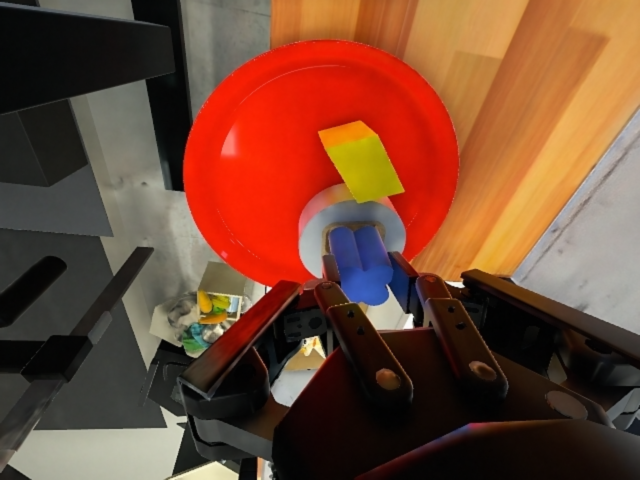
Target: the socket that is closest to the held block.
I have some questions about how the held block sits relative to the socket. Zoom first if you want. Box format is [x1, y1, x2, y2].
[280, 190, 410, 320]
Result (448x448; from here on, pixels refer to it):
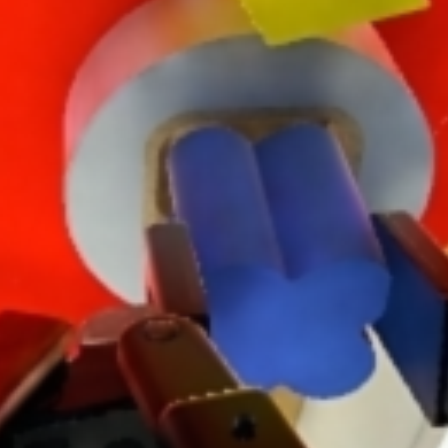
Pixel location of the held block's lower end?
(250, 195)
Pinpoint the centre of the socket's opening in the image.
(249, 198)
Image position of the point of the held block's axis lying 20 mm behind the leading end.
(266, 260)
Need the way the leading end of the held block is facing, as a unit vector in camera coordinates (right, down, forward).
[-0.06, -0.61, 0.79]
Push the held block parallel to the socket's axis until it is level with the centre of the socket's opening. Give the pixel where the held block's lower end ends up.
(247, 185)
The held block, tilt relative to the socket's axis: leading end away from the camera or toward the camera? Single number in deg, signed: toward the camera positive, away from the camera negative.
1
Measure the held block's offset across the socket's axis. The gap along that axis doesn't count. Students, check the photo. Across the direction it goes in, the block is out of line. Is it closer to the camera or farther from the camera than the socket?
Closer
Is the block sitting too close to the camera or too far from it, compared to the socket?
Too close
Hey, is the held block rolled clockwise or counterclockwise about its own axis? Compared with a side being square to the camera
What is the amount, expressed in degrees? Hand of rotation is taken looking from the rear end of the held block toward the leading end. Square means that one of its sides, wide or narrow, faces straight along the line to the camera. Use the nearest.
Clockwise, 16 degrees
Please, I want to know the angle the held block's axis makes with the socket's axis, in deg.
1 degree
